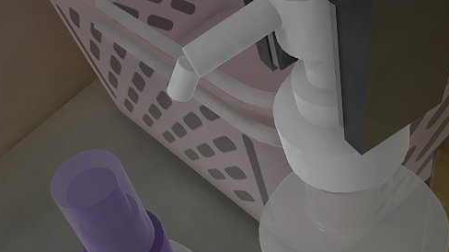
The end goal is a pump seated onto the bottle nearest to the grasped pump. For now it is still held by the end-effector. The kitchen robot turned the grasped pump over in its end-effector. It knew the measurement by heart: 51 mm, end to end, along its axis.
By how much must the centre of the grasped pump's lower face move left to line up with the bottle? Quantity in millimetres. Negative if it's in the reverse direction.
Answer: -0.3
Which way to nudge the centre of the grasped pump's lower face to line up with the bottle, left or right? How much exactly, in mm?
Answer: 0.3 mm right
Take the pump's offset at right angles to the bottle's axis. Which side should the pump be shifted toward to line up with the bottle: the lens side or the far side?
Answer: the lens side
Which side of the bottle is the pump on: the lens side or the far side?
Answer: the far side
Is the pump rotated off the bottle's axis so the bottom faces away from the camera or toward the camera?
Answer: Away
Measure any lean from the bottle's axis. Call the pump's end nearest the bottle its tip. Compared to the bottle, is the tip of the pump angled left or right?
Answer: Right.
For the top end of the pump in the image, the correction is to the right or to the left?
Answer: right
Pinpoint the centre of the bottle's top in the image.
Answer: (348,197)
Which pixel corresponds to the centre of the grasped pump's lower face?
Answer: (345,142)
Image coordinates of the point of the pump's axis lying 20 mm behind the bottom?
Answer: (331,88)
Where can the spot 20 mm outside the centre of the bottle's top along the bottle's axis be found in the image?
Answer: (346,142)
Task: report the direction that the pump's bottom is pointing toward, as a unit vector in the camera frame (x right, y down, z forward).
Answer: [0.45, 0.43, 0.79]
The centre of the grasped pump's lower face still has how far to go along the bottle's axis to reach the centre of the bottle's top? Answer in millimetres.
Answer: 19.3 mm
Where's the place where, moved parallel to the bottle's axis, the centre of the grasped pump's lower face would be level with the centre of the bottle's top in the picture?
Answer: (346,195)
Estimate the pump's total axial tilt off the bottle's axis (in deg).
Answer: 12
